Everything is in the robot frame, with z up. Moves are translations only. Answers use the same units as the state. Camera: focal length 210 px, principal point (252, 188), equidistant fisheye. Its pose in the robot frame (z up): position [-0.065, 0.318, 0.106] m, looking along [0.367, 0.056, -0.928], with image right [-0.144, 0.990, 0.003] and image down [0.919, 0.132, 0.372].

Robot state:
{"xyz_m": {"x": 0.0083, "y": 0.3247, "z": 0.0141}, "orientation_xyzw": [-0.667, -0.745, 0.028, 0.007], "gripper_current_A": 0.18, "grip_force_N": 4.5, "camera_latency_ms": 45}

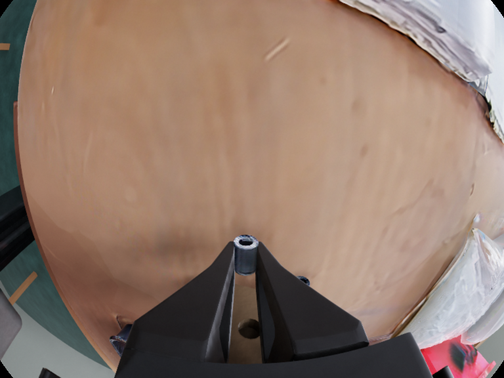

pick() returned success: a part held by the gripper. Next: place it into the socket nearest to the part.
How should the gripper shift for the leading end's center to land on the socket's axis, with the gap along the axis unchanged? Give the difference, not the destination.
{"x": 0.0000, "y": 0.0073, "z": 0.0193}

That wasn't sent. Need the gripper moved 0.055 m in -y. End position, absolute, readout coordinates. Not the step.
{"x": 0.0083, "y": 0.2697, "z": 0.0141}
